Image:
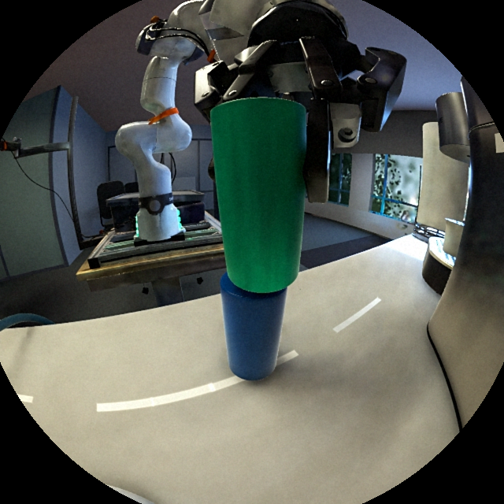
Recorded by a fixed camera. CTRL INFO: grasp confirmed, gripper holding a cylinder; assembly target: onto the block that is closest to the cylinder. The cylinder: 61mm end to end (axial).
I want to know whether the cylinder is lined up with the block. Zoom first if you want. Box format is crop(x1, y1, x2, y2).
crop(90, 60, 390, 360)
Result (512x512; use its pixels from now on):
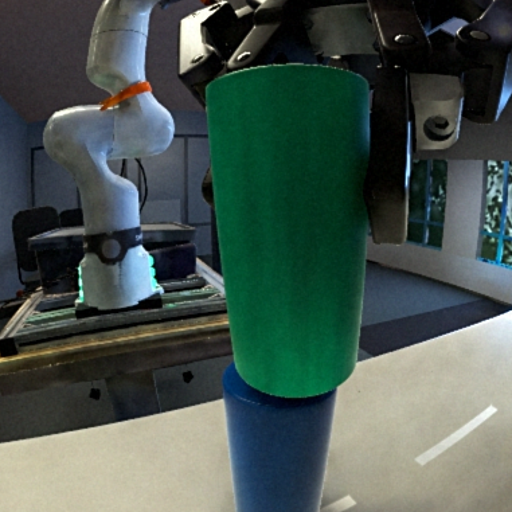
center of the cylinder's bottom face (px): (295, 357)
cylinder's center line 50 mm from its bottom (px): (289, 136)
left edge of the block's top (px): (222, 371)
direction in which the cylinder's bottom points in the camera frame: [0.05, 0.86, 0.51]
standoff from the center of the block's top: 5 mm
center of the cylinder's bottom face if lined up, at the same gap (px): (280, 355)
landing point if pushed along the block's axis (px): (294, 375)
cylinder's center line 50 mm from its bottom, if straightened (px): (301, 140)
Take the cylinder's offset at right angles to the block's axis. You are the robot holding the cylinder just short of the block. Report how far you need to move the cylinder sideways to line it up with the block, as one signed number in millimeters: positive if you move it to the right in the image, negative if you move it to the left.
-4 mm
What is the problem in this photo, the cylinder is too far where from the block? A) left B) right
B
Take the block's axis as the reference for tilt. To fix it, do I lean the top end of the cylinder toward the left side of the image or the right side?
Right side
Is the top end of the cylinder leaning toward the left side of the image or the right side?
Left side
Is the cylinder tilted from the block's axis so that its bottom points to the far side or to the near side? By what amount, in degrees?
far side, 9°
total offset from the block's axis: 4 mm
